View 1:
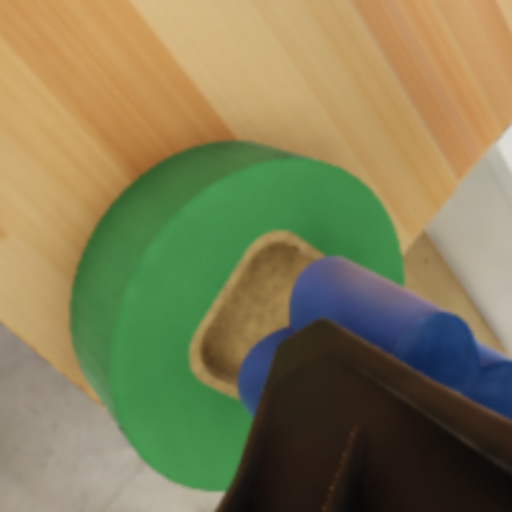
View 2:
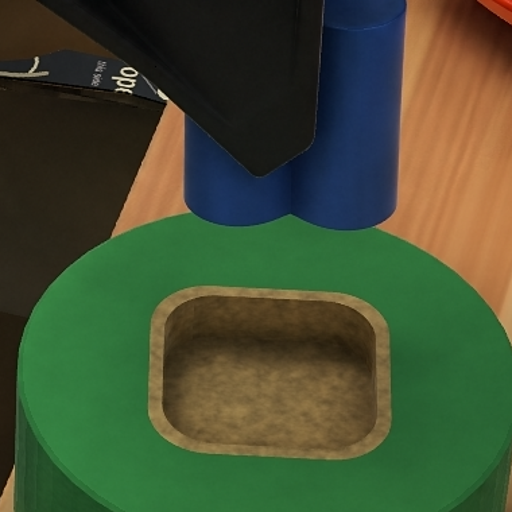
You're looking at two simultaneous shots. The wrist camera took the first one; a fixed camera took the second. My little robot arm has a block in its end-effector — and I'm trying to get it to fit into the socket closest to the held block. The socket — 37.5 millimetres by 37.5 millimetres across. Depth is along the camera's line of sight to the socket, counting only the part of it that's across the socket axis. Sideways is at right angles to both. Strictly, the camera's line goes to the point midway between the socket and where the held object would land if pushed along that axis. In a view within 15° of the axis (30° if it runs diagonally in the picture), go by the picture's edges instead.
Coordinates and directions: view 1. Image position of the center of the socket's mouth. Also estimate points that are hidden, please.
(280, 323)

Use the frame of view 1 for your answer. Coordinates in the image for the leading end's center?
(334, 354)

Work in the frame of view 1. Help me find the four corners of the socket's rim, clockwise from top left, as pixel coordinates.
(269, 228), (359, 289), (289, 413), (185, 362)

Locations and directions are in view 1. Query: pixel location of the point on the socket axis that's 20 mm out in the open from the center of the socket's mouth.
(322, 352)

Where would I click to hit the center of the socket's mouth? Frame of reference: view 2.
(269, 371)

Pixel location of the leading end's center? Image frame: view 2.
(291, 171)

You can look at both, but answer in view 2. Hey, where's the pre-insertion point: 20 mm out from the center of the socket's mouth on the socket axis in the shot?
(276, 286)

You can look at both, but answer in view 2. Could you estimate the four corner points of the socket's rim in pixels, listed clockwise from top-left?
(165, 292), (375, 303), (377, 452), (159, 441)

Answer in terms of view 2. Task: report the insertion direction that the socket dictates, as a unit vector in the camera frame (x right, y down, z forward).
[-0.05, 0.73, 0.68]

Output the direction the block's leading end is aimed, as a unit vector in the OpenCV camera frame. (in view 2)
[-0.02, 0.82, 0.57]

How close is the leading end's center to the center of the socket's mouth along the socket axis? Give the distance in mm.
36 mm

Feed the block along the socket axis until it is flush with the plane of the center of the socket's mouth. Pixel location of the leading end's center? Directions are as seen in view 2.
(278, 326)

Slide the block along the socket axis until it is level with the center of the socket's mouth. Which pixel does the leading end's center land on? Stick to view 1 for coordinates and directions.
(252, 300)

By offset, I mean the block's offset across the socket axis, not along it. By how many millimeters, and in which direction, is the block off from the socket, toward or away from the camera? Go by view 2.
11 mm away from the camera

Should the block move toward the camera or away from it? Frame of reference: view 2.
toward

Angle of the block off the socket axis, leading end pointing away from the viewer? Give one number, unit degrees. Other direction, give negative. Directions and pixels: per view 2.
-8

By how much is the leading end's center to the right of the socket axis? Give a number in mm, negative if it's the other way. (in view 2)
+1

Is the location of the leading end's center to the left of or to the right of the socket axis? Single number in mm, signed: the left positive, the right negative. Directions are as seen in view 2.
-1

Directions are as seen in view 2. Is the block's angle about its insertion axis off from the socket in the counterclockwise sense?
No.

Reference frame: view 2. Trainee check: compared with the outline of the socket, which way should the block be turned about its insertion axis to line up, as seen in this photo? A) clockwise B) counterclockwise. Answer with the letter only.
B

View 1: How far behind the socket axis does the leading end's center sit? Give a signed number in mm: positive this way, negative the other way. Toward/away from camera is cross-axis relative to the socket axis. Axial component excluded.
-11

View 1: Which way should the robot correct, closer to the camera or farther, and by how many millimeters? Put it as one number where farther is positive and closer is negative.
+11 mm
